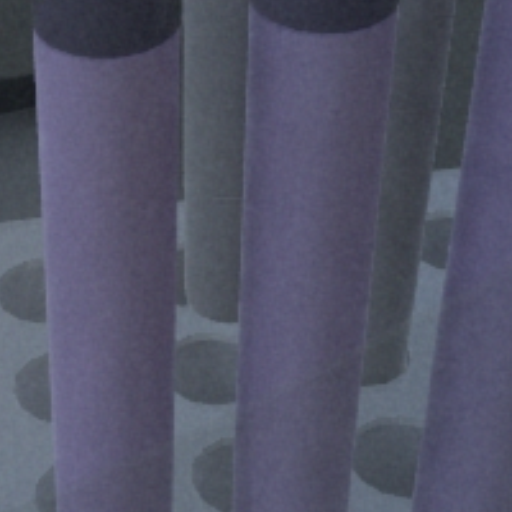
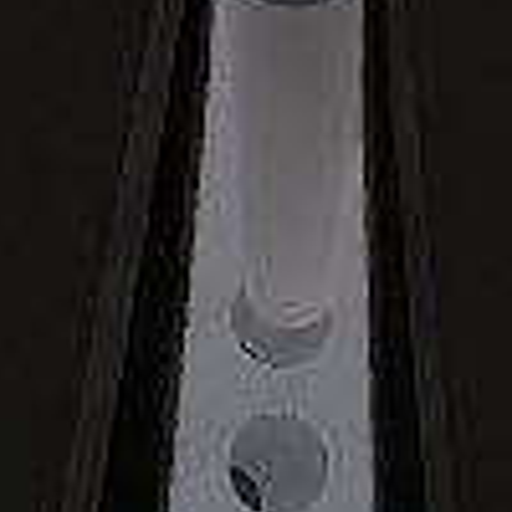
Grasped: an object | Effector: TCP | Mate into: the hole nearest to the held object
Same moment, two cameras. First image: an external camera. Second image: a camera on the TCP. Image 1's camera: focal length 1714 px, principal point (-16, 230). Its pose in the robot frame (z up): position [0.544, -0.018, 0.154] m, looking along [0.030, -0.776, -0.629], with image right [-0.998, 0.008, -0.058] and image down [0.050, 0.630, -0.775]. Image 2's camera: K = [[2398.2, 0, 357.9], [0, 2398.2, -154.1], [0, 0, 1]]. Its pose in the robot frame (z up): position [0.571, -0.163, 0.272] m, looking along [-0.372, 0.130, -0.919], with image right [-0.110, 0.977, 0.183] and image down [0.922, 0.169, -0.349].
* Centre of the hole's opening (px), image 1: (213, 367)
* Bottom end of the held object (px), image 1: (232, 303)
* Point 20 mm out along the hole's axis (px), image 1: (219, 197)
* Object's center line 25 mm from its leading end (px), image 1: (235, 48)
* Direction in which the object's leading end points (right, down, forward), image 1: [0.06, 0.86, 0.50]
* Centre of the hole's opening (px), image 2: (281, 316)
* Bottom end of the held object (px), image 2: (291, 286)
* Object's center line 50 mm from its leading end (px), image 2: (293, 151)
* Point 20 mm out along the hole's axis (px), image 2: (316, 278)
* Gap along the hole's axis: 7 mm
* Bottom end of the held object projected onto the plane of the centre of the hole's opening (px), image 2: (279, 300)
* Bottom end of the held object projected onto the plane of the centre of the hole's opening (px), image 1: (229, 363)

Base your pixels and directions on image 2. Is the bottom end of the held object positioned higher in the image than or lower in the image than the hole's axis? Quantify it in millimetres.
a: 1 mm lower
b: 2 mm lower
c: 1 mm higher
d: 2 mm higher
d

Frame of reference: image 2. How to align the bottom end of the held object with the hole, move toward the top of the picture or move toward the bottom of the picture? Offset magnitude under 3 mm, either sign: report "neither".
neither

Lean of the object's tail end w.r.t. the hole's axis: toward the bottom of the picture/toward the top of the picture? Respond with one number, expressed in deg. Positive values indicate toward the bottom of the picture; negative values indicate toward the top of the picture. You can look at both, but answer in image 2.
-1

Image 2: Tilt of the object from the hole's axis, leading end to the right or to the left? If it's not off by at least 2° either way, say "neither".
Right
